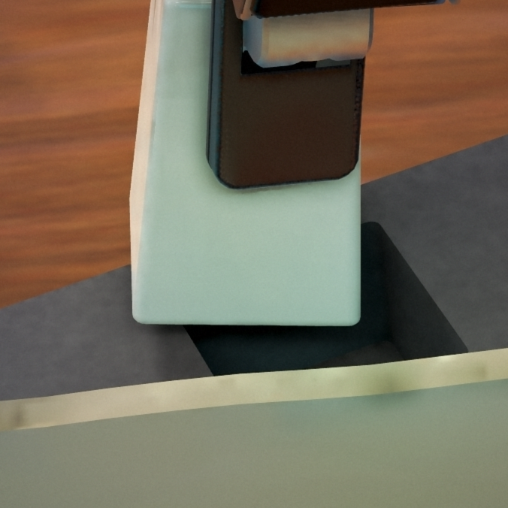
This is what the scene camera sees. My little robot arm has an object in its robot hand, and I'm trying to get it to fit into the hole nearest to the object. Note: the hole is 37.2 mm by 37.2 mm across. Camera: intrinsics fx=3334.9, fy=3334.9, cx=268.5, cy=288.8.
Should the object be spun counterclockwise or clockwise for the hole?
Counterclockwise
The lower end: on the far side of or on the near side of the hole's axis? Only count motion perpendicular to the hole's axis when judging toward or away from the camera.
far side
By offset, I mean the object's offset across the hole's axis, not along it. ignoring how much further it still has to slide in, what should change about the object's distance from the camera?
make it closer
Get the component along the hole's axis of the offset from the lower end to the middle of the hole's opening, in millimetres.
4.8 mm
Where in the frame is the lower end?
(242, 263)
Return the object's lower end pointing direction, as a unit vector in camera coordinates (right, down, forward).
[-0.05, 0.81, 0.58]
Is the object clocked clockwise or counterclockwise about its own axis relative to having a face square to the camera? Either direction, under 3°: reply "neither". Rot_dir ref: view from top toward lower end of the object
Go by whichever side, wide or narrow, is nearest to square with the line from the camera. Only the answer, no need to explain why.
counterclockwise
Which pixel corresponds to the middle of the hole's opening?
(314, 323)
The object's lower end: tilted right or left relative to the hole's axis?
left
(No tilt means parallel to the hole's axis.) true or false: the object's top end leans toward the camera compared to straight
false
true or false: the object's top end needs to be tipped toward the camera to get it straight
true
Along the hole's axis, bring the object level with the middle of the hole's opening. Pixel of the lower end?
(245, 285)
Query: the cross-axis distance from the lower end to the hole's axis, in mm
15.1 mm
